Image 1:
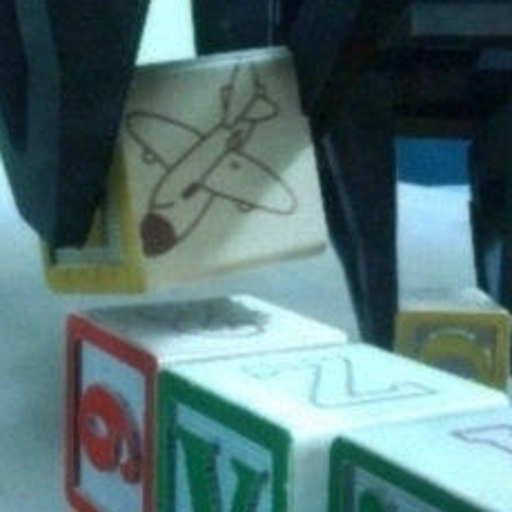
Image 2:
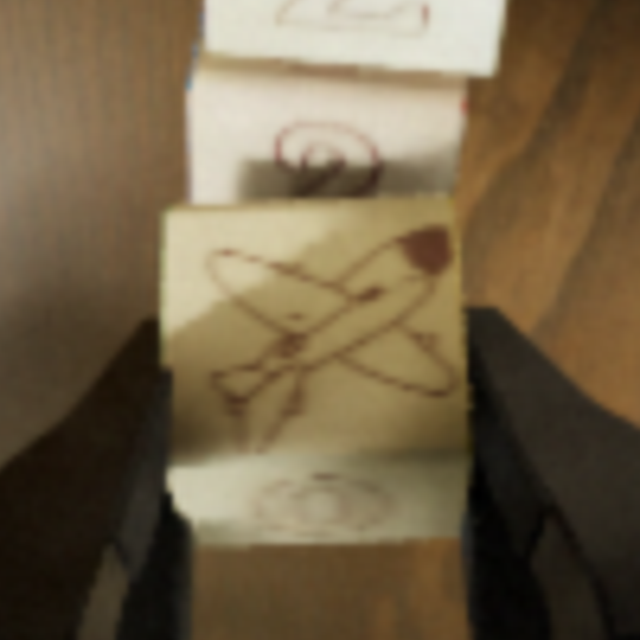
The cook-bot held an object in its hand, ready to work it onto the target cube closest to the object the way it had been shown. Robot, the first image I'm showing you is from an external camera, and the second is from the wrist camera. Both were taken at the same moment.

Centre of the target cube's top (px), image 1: (203, 319)
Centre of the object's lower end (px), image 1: (184, 275)
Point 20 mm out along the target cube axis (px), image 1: (206, 178)
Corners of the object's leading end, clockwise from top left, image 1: (47, 294), (216, 258), (331, 255), (145, 296)
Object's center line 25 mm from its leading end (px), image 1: (156, 104)
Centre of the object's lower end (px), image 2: (314, 255)
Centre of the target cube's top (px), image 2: (321, 186)
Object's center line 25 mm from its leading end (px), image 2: (320, 464)
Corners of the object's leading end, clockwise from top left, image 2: (165, 196), (453, 186), (446, 305), (193, 314)
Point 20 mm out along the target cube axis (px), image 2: (306, 333)
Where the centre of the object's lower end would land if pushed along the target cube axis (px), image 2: (318, 219)
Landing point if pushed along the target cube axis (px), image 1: (184, 310)
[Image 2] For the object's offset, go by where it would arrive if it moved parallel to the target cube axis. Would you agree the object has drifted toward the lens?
No
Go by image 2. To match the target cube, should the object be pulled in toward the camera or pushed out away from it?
Pulled in
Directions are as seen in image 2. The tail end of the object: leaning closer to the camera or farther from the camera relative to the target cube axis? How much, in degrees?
Farther, 9.6°
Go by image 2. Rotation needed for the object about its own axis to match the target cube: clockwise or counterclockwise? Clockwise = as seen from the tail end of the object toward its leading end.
Clockwise
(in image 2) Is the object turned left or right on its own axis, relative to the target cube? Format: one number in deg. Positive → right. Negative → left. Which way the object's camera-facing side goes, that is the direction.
-4.2
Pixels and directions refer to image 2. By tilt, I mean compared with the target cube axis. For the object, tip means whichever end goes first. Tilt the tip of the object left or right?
Right
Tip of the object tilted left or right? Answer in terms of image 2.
Left
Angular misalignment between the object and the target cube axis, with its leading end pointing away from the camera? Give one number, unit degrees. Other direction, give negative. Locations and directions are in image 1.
-5.6
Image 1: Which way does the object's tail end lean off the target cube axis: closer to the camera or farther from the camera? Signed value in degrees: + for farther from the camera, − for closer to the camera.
5.6
